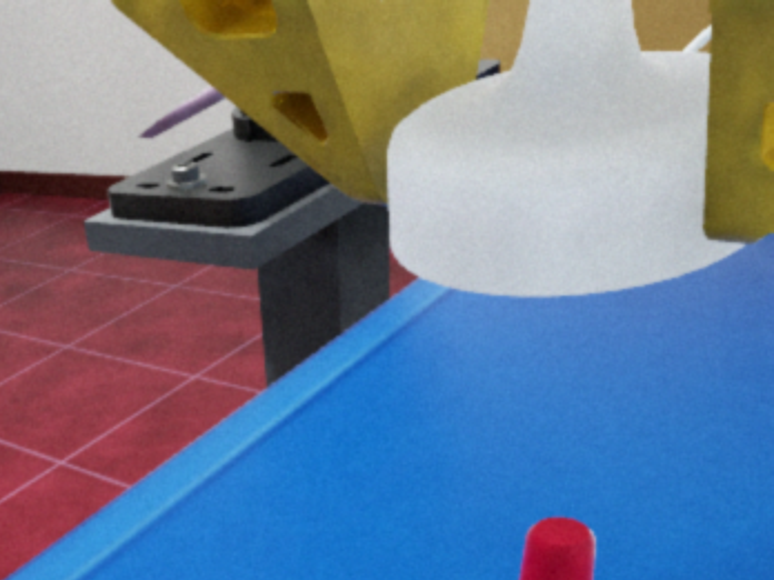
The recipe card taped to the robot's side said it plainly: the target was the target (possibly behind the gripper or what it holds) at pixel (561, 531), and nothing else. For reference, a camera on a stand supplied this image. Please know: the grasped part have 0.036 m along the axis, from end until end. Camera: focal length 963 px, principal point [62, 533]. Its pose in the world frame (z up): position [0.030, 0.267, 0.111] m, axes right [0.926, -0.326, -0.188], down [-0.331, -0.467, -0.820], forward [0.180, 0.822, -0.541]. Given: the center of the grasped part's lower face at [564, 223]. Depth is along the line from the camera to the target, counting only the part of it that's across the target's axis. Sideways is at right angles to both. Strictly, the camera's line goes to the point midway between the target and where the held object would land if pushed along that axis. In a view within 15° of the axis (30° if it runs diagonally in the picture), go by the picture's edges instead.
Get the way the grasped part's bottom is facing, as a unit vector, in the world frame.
[0.06, 0.02, -1.00]
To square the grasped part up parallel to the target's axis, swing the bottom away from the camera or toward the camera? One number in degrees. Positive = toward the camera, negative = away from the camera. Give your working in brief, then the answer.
Bottom at [564, 223]
10 mm back along its center line: [570, 118]
If it were straight, that would be at [574, 115]
The difference has a component of 1.6 px toward the camera
At about 2.83 px/mm, that's 1.6 / 2.83 = 0.6 mm
Its upper end leans asin(0.6 / 10) = 3° that way, so its bottom points away from the camera
Answer: 3
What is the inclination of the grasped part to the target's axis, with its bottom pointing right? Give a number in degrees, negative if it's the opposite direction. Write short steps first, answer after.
Bottom at [564, 223]
10 mm back along its center line: [570, 118]
If it were straight, that would be at [574, 115]
The difference has a component of 3.4 px left
At about 12.33 px/mm, that's 3.4 / 12.33 = 0.3 mm
Its upper end leans asin(0.3 / 10) = 2° that way, so its bottom points right
Answer: 2
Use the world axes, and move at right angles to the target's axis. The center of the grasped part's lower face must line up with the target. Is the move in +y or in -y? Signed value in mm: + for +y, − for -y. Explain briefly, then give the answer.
Move right ≈ 2.7 mm, along [0.71, -0.70, 0.00]
Move away from the camera ≈ -1.6 mm, along [0.70, 0.71, 0.00]
y: 2.7 × -0.7 + -1.6 × 0.71 = -3.0 mm
Answer: -3.0
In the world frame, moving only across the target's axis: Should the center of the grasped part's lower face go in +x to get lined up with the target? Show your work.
Move right ≈ 2.7 mm, along [0.71, -0.70, 0.00]
Move away from the camera ≈ -1.6 mm, along [0.70, 0.71, 0.00]
x: 2.7 × 0.71 + -1.6 × 0.7 = 0.8 mm
Answer: yes
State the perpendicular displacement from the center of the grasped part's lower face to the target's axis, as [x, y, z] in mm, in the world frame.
[0.8, -3.1, 0.0]
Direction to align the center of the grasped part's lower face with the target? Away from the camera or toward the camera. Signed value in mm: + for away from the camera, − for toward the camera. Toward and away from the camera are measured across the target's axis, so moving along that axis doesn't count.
-1.6
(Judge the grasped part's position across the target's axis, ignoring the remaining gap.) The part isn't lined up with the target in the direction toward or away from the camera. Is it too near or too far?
Too far
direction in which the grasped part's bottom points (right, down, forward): [0.24, 0.79, 0.57]
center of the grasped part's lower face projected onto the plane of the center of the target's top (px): [536, 521]
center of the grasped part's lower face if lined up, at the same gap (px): [595, 228]
